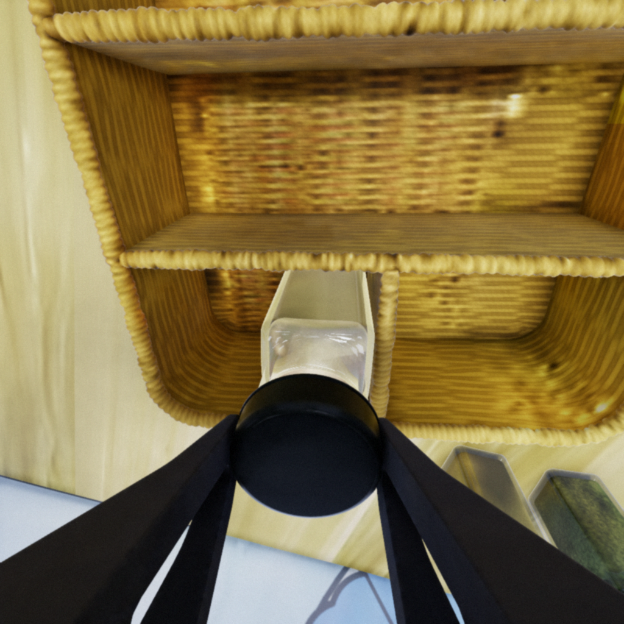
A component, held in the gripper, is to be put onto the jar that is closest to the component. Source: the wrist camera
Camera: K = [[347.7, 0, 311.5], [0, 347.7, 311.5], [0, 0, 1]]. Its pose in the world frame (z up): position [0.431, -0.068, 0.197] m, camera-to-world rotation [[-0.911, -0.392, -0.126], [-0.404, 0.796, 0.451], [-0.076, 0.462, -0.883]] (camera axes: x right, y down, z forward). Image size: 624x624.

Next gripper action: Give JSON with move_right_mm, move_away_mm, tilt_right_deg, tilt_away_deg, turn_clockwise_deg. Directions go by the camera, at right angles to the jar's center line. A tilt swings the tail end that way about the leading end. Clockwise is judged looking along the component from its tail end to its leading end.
{"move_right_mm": 0.2, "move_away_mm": -0.2, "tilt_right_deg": 0, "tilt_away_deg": 4, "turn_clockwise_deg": 0}
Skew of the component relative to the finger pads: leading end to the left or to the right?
Right
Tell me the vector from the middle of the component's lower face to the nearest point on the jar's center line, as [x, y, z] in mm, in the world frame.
[-0.1, -0.3, 0.0]
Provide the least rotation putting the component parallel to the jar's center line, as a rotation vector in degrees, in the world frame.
[-3, -1, 0]
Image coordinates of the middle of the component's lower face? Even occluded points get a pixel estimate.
[308, 432]
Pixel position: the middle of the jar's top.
[311, 409]
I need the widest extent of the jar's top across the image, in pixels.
114 px
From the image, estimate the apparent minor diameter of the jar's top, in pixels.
85 px
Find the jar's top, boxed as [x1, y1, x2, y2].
[255, 363, 368, 449]
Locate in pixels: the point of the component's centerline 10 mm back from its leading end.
[306, 458]
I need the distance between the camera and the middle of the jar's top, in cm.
11.9 cm
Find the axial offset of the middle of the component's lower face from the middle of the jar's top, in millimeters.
9.6 mm
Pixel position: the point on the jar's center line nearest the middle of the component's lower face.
[309, 432]
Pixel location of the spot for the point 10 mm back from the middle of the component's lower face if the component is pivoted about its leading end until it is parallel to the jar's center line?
[305, 459]
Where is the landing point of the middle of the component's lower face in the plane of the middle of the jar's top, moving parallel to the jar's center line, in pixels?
[311, 410]
